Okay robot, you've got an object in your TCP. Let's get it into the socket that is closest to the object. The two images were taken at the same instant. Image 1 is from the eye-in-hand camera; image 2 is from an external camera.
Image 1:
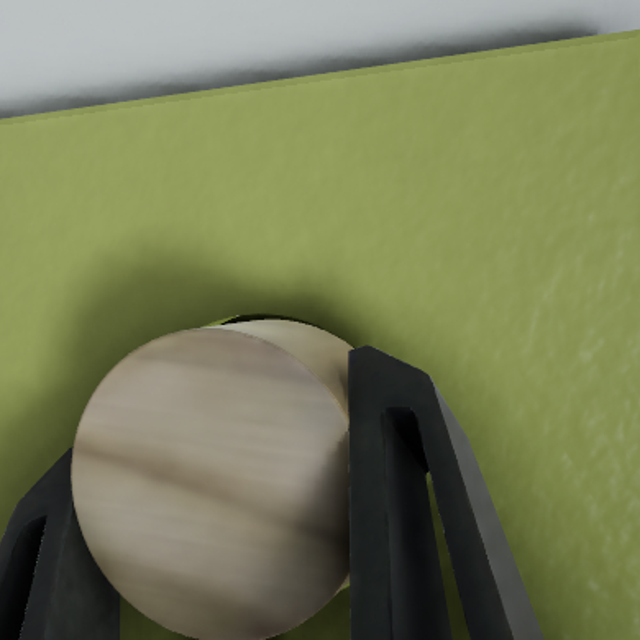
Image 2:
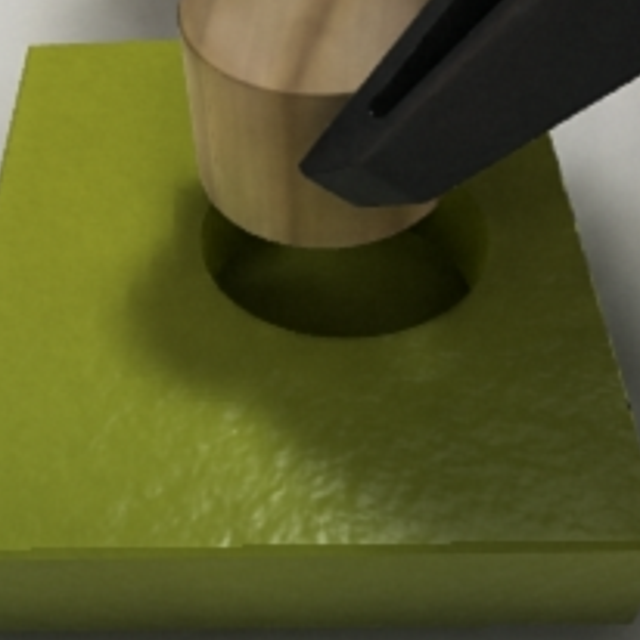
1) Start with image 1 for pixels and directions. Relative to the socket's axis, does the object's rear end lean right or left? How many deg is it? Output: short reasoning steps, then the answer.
Leading end at (275, 454)
20 mm back along its center line: (215, 483)
If it were straight, that would be at (230, 489)
The difference has a component of 15.6 px left
At about 9.72 px/mm, that's 15.6 / 9.72 = 1.6 mm
Its rear end leans asin(1.6 / 20) = 5° that way, so its leading end points right
Final answer: Left, 5°
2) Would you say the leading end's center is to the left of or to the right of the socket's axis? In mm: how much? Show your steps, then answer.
Leading end at (275, 454), socket at (263, 460)
Gap along the axis ≈ 9.2 mm
Pushed straight in, it lands at (292, 441)
Its miss has a component of 28.6 px right
Scale that way ≈ 8.01 px/mm
Offset = 28.6 / 8.01 = 3.6 mm
Final answer: Right, 3.6 mm
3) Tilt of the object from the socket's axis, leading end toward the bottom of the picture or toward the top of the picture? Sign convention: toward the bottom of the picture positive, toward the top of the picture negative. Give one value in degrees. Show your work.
Leading end at (275, 454)
20 mm back along its center line: (215, 483)
If it were straight, that would be at (230, 489)
The difference has a component of 4.9 px toward the top of the picture
At about 9.91 px/mm, that's 4.9 / 9.91 = 0.5 mm
Its rear end leans asin(0.5 / 20) = 1° that way, so its leading end points toward the bottom of the picture
Final answer: +1
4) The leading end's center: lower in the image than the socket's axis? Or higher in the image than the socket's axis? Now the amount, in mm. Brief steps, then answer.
Leading end at (275, 454), socket at (263, 460)
Gap along the axis ≈ 9.2 mm
Pushed straight in, it lands at (292, 441)
Its miss has a component of 20.4 px toward the top of the picture
Scale that way ≈ 8.05 px/mm
Offset = 20.4 / 8.05 = 2.5 mm
Final answer: Higher, 2.5 mm
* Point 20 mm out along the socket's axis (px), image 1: (220, 493)
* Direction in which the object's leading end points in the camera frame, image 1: [0.43, -0.02, 0.90]
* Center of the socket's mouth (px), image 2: (343, 233)
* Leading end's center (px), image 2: (326, 155)
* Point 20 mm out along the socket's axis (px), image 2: (350, 96)
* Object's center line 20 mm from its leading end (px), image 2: (326, 9)
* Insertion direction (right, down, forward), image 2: [0.05, 0.61, 0.79]
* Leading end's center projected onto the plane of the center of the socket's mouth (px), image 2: (324, 214)
